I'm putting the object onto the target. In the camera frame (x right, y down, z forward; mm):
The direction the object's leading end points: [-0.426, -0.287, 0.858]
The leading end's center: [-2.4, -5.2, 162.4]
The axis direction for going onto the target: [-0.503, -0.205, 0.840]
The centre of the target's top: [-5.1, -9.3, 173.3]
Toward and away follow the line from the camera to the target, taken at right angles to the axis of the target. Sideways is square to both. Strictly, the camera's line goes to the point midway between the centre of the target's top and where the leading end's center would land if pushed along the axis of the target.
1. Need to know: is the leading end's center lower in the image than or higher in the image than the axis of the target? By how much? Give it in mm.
2.6 mm lower
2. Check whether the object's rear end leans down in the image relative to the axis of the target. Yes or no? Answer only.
yes
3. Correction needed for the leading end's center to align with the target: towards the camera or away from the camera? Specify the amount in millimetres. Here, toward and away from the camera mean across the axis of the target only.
2.7 mm away
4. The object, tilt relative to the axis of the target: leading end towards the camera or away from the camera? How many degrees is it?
3° away
